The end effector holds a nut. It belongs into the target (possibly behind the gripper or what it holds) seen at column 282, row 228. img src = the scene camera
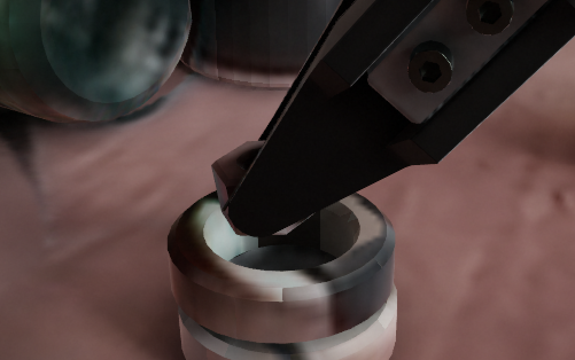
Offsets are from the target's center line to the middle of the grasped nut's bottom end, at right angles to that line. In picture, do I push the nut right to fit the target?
Yes

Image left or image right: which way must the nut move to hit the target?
Image right

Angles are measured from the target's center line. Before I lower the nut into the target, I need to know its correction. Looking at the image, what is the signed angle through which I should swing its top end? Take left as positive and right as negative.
-8°

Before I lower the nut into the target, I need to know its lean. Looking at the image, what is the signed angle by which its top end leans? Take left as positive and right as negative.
8°

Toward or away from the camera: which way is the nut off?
Toward the camera
